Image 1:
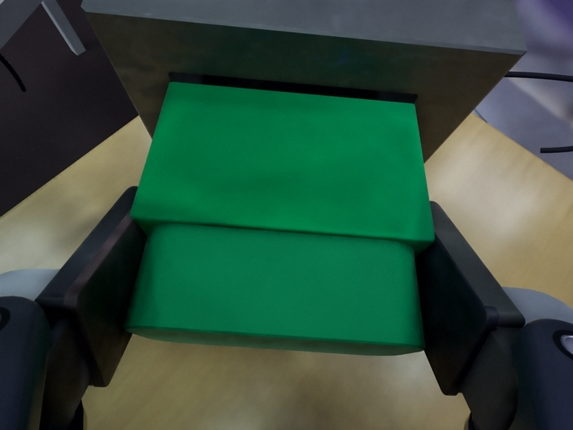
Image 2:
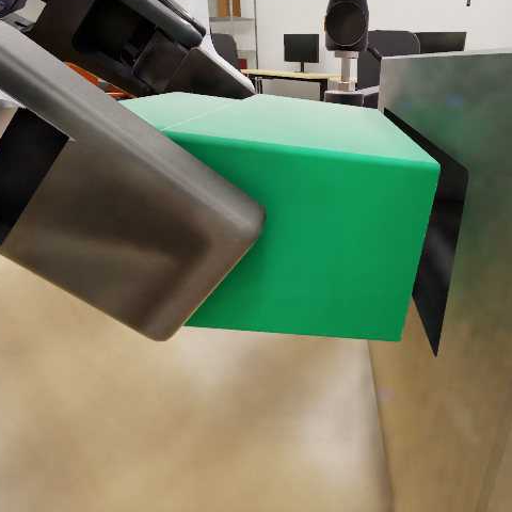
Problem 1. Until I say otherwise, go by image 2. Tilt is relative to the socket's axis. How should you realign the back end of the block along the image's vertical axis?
Tilt it down
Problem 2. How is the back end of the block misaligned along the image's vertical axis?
Tilted up
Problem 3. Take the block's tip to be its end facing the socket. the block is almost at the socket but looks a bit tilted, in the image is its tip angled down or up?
its tip is angled down.
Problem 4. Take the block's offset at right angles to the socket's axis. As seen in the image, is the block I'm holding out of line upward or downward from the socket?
upward
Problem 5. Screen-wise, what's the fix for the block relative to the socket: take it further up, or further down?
Take it further down on the screen.
